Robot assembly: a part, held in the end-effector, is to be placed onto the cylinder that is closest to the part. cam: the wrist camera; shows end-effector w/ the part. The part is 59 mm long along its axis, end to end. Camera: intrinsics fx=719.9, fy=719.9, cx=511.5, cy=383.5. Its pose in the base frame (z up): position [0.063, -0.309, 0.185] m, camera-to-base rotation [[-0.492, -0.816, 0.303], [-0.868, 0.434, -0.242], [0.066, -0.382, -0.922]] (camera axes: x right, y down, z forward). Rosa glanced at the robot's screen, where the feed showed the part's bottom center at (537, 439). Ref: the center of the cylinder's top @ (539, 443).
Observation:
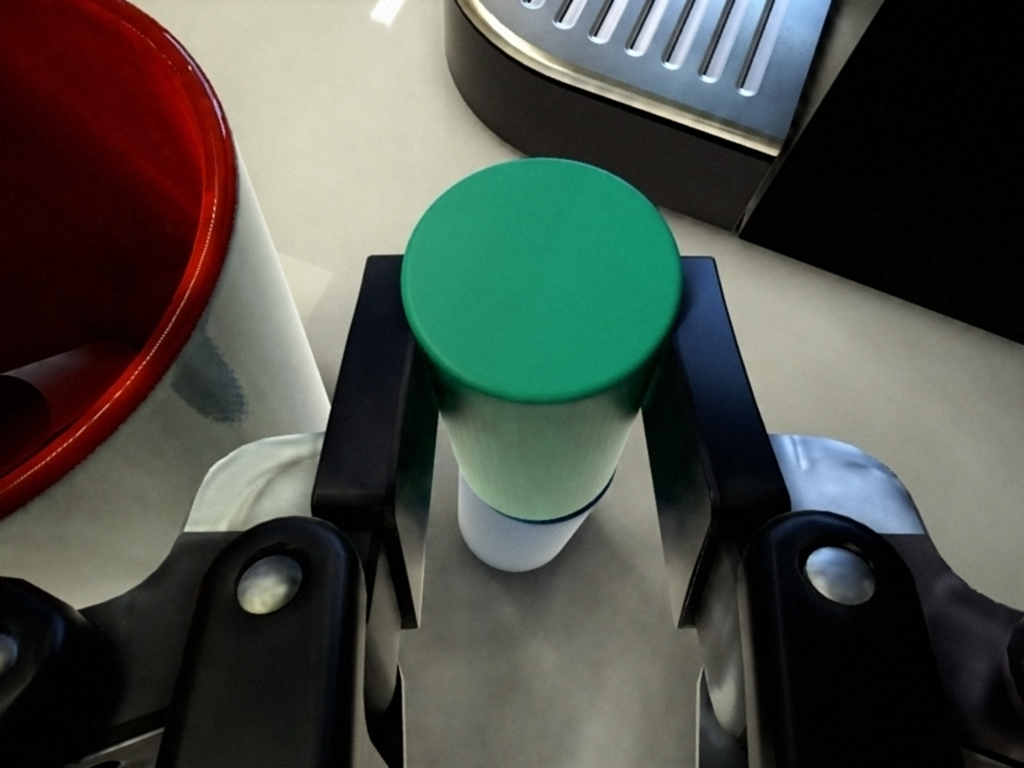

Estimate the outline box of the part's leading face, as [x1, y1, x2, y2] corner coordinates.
[455, 364, 619, 521]

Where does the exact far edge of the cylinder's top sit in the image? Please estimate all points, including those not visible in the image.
(562, 373)

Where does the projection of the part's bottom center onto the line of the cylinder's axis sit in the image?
(541, 438)

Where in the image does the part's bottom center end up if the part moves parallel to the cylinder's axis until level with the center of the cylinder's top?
(535, 445)

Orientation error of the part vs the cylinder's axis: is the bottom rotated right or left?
Right

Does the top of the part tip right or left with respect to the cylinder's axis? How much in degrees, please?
Left, 5 degrees

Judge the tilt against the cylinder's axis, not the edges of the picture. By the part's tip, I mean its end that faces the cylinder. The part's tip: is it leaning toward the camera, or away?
away

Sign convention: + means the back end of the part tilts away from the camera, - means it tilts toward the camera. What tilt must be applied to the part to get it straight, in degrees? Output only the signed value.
+2

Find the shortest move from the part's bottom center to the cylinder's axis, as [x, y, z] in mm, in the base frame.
[-0.1, -0.8, 0.0]

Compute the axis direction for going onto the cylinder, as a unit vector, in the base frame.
[0.00, 0.00, -1.00]

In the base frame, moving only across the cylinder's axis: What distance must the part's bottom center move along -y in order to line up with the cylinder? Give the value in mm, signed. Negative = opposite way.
1

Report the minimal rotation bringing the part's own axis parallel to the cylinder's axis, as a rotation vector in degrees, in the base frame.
[5, -2, 0]

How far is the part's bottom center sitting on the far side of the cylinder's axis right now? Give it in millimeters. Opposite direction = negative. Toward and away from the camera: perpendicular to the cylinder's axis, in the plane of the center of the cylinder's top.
-1

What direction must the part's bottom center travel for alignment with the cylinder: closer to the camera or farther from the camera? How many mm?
Farther, 1 mm

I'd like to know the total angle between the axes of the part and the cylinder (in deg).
5 degrees
